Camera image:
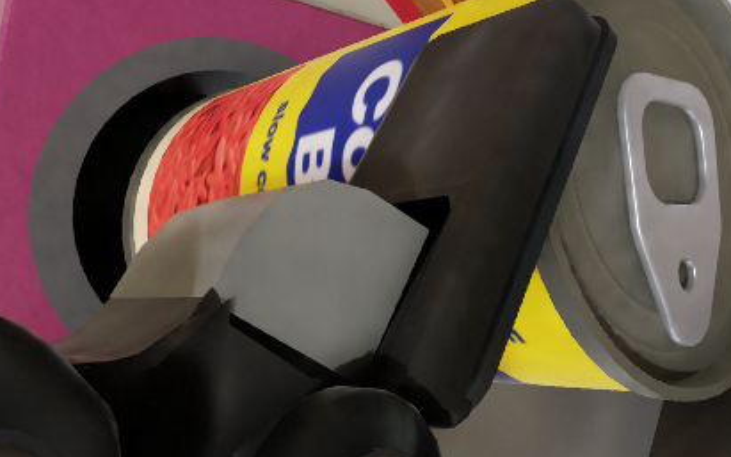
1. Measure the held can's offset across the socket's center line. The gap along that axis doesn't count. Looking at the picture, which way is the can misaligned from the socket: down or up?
Down

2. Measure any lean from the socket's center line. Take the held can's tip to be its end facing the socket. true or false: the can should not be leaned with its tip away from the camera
false

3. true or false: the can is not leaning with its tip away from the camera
true

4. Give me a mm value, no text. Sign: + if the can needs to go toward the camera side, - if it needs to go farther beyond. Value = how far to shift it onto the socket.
5.1

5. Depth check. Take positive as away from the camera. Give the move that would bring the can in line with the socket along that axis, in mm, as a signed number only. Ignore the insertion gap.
-5.1

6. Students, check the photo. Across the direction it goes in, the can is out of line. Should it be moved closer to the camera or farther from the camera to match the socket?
Closer
